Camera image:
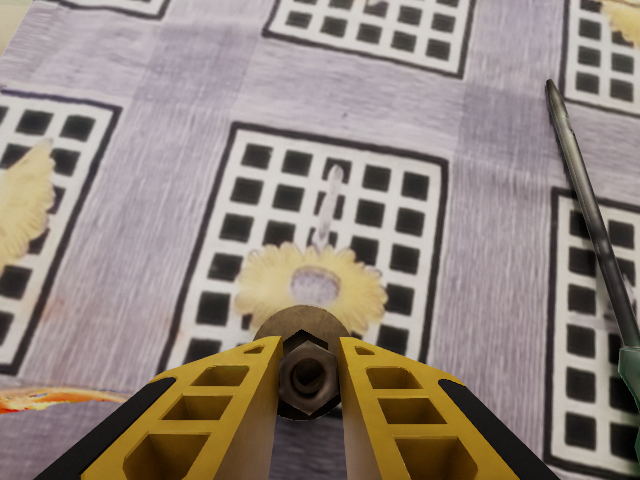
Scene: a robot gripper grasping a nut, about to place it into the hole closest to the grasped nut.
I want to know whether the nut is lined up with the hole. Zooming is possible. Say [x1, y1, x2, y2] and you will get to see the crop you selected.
[230, 300, 380, 450]
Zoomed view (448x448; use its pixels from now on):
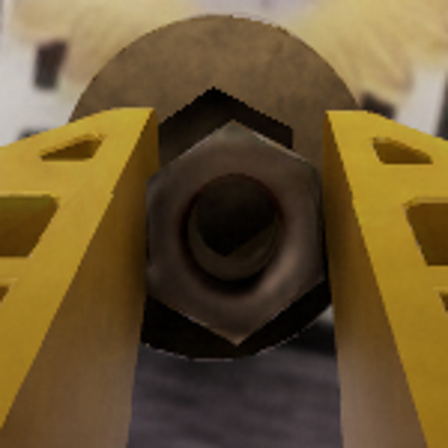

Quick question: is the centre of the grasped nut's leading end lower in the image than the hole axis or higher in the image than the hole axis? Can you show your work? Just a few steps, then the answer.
Leading end at (235, 213), hole at (215, 182)
Gap along the axis ≈ 2.4 mm
Pushed straight in, it lands at (235, 208)
Its miss has a component of 26.4 px toward the bottom of the picture
Scale that way ≈ 8.79 px/mm
Offset = 26.4 / 8.79 = 3.0 mm
So: Lower

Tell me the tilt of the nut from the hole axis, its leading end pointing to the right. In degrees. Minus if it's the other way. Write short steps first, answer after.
Leading end at (235, 213)
10 mm back along its center line: (233, 226)
If it were straight, that would be at (233, 238)
The difference has a component of 0.4 px to the left
At about 9.34 px/mm, that's 0.4 / 9.34 = 0.0 mm
Its back end leans asin(0.0 / 10) = 0° that way
So: 0

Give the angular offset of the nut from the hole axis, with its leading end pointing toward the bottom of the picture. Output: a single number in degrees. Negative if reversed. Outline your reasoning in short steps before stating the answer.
Leading end at (235, 213)
10 mm back along its center line: (233, 226)
If it were straight, that would be at (233, 238)
The difference has a component of 12.0 px toward the top of the picture
At about 10.13 px/mm, that's 12.0 / 10.13 = 1.2 mm
Its back end leans asin(1.2 / 10) = 7° that way, so its leading end points toward the bottom of the picture
So: +7

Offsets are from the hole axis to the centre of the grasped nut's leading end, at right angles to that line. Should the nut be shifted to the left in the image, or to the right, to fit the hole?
It should be shifted to the left.

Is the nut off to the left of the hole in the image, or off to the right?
It's off to the right.
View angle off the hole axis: 12°
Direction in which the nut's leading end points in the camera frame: [-0.02, 0.32, 0.95]
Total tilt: 7°
